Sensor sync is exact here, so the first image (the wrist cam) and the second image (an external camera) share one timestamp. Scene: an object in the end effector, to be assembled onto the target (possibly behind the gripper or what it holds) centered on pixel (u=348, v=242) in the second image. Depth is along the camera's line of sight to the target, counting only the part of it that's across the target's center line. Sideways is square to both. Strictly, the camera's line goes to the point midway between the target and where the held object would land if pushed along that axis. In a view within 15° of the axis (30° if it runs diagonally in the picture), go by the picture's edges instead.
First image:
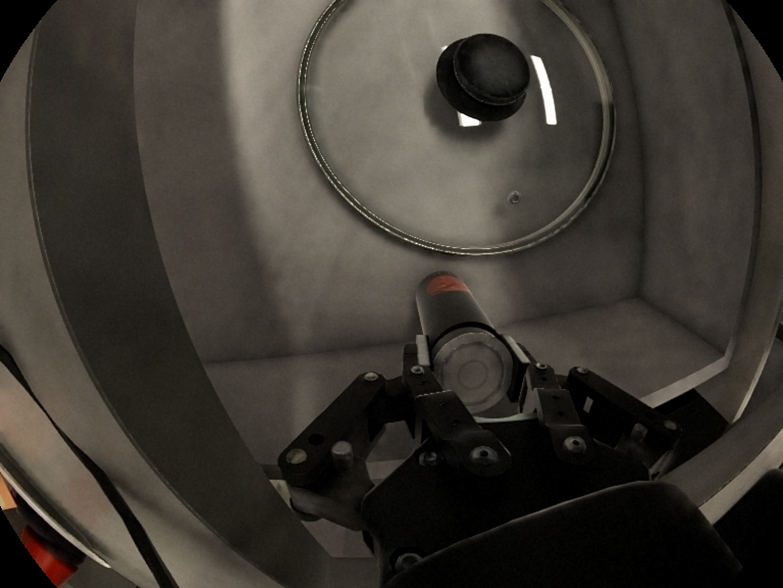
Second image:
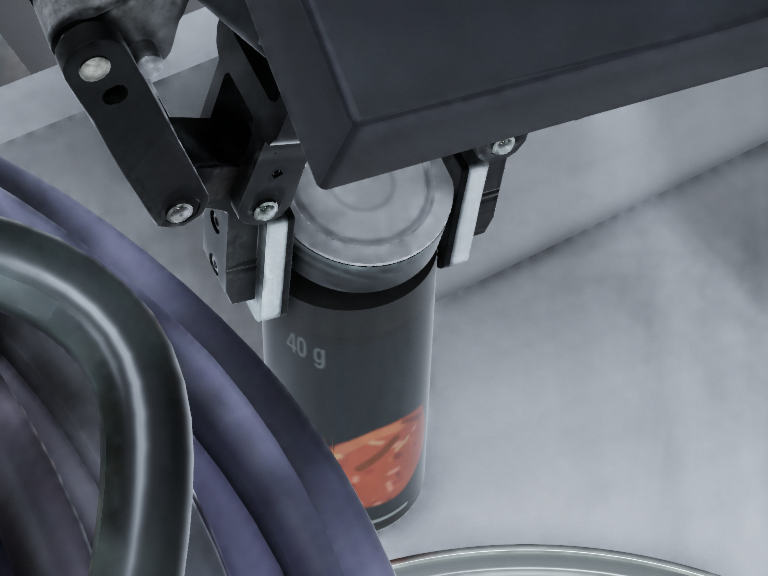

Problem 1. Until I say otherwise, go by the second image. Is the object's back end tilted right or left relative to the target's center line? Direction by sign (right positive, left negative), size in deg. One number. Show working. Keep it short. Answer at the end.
Leading end at (352, 211)
10 mm back along its center line: (359, 188)
If it were straight, that would be at (353, 179)
The difference has a component of 6.6 px right
At about 4.65 px/mm, that's 6.6 / 4.65 = 1.4 mm
Its back end leans asin(1.4 / 10) = 8° that way, so its leading end points left
Final answer: 8
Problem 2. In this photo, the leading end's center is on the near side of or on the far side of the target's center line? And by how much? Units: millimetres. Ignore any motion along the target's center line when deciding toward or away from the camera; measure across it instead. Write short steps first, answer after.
The second image: leading end at (352, 211), target at (348, 242)
The first image: leading end at (467, 366), target at (466, 355)
Let g be the gap along the axis, d the offset away from the second image's camera, and s the offset to the right in the second image
s ≈ 1.1 mm
In the second image it looks 6.8 mm out along the axis: 0.68 g + 0.73 d = 6.8
In the first image it looks -1.7 mm across the axis (right is positive): -0.75 d - 0.66 s = -1.7
Solving: g = 8.6 mm, d = 1.3 mm
Final answer: 1.3 mm to the far side
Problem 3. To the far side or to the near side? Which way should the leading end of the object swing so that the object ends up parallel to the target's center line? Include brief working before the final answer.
If it were straight, the object would be seen about 44° from end-on
It's seen about 31° from end-on
Its back end leans 44 - 31 = 13° to the near side, so its leading end points to the far side
Final answer: near side
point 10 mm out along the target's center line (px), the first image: (471, 366)
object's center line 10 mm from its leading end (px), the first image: (471, 373)
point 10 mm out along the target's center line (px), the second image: (348, 211)
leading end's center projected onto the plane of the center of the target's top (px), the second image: (352, 238)
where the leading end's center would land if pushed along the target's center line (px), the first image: (463, 357)
